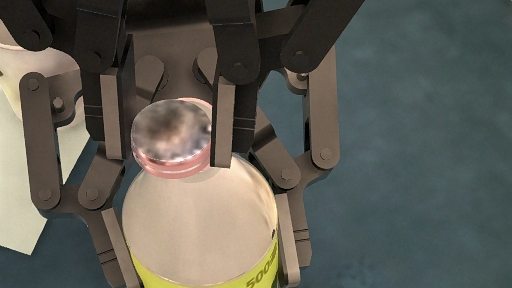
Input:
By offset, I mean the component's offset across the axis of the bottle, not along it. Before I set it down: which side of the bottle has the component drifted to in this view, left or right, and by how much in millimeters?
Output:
Left, 5.0 millimeters

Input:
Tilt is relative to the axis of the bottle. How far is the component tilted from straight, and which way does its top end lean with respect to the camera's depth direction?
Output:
4 degrees, top end away from the camera

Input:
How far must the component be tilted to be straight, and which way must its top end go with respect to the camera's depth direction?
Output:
4 degrees, top end toward the camera

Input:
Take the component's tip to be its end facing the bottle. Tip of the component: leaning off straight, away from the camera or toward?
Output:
Toward

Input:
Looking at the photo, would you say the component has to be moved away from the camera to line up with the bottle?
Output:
Yes

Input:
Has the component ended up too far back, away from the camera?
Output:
No
